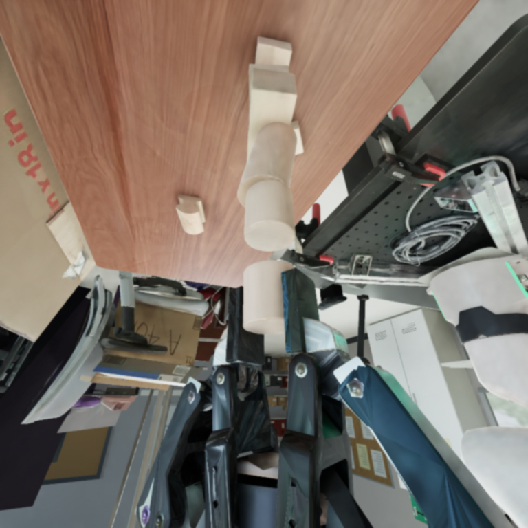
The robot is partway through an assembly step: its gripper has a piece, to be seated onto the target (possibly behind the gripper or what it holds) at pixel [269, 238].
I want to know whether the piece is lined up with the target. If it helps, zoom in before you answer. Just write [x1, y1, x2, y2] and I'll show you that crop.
[180, 230, 340, 390]
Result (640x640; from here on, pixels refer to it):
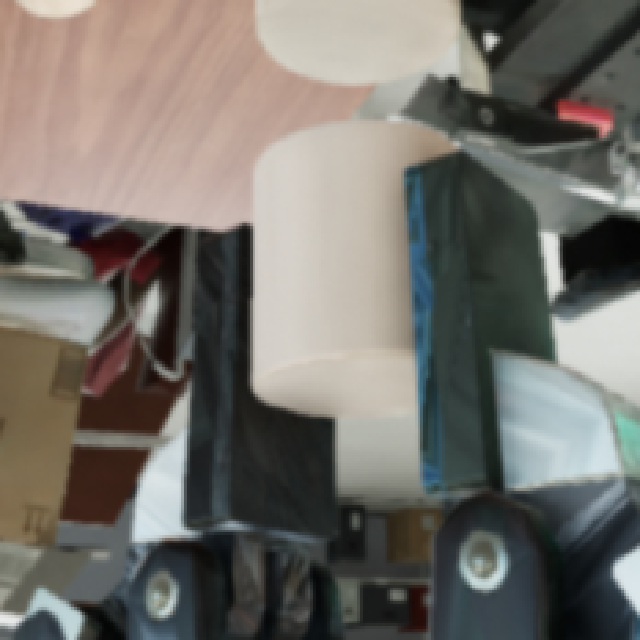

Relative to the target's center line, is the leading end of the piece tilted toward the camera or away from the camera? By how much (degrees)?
0°

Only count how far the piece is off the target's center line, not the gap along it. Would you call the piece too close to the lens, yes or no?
No
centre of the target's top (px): [359, 31]
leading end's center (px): [359, 171]
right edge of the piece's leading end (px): [466, 166]
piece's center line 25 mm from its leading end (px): [368, 352]
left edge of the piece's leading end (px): [253, 175]
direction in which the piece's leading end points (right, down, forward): [-0.03, -0.87, 0.49]

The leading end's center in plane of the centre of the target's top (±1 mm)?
no
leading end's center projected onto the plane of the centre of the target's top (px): [357, 59]
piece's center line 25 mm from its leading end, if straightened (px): [363, 353]
